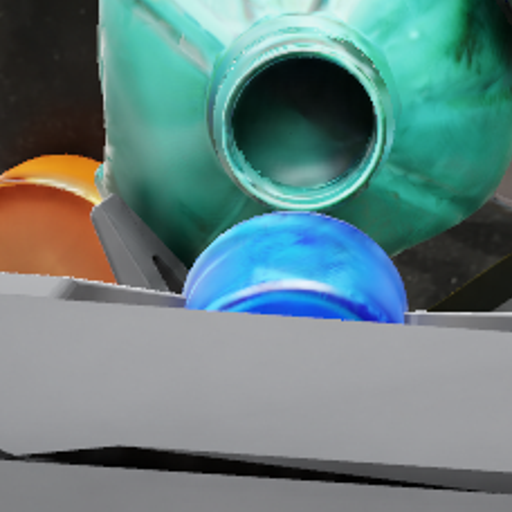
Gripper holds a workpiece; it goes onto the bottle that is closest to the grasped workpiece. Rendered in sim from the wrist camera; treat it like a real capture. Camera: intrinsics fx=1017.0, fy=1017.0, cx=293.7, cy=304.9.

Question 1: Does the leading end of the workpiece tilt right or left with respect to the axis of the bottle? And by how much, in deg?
Right, 1°
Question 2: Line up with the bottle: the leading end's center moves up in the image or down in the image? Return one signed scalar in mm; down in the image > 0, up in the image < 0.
-24.5
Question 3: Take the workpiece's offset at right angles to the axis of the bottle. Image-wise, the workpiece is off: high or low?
Low
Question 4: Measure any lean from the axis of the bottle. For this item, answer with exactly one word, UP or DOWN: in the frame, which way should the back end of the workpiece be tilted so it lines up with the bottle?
UP
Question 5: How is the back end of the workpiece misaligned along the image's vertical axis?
Tilted down
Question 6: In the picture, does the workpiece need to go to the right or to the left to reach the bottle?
It needs to go to the right.
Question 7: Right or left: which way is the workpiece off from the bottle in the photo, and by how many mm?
Left, 1.8 mm
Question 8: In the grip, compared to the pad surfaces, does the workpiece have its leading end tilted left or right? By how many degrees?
Hard to tell from this view: somewhere between 7° left and 41° right. A closer look or another angle would help.
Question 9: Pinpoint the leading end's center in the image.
[294, 309]
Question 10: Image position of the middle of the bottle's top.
[304, 132]
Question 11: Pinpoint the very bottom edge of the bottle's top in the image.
[304, 214]
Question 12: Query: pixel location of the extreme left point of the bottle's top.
[220, 132]
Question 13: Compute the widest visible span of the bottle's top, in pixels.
168 px
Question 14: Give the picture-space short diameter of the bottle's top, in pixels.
165 px
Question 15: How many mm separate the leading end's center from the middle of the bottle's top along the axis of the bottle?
Can't tell exactly from nearly end-on: probably 6 to 24 mm. A look from the side would help.
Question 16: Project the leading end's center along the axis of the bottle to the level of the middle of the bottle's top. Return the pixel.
[293, 275]
